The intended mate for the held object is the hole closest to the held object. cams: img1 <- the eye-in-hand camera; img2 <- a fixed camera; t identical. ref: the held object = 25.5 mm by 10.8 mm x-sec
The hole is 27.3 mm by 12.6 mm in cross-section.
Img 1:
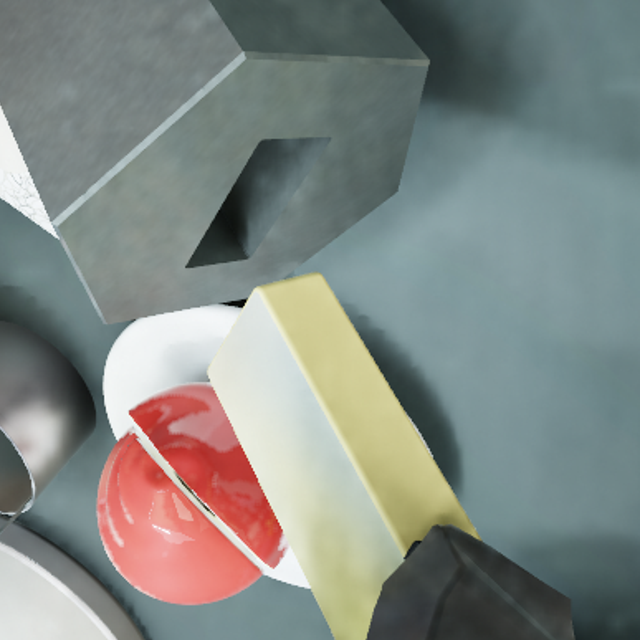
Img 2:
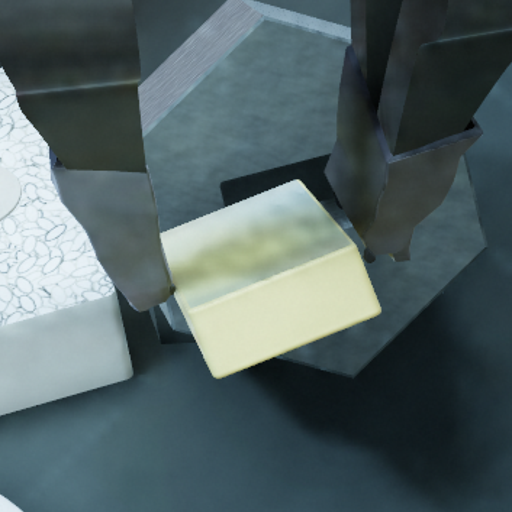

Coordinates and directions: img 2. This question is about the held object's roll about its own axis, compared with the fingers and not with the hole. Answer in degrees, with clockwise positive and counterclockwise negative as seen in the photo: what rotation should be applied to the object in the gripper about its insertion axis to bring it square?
+14°
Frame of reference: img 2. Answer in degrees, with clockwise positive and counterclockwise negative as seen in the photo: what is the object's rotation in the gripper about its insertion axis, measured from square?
-14°
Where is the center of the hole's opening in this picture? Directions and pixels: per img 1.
[254, 206]
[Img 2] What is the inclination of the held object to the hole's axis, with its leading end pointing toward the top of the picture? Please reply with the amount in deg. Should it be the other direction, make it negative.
0
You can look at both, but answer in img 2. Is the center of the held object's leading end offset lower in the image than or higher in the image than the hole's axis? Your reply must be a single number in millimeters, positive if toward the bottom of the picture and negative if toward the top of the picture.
4.8
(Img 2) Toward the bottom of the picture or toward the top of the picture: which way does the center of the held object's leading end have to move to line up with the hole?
up
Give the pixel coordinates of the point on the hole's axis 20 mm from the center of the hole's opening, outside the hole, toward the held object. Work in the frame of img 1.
[322, 320]
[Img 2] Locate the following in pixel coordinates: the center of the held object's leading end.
[237, 238]
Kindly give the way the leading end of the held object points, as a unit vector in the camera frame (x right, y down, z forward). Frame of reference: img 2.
[-0.08, -0.14, 0.99]
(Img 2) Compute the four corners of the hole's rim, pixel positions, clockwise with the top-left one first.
[218, 182], [380, 140], [398, 214], [237, 256]
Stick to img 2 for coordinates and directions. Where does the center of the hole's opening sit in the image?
[309, 198]
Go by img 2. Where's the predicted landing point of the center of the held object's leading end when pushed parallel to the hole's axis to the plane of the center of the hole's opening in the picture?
[229, 228]
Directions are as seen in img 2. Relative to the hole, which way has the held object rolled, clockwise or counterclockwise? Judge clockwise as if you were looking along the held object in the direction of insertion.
counterclockwise
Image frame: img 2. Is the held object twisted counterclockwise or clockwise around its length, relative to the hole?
counterclockwise
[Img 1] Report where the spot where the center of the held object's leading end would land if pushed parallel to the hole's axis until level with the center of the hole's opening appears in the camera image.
[225, 262]
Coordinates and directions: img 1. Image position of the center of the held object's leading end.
[258, 322]
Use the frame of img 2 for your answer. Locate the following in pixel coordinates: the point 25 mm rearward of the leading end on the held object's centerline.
[251, 260]
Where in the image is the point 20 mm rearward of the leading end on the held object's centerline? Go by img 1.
[322, 441]
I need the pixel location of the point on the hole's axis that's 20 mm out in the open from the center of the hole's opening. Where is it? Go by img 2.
[324, 214]
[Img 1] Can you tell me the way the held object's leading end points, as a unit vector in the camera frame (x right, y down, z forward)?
[-0.43, -0.79, 0.44]
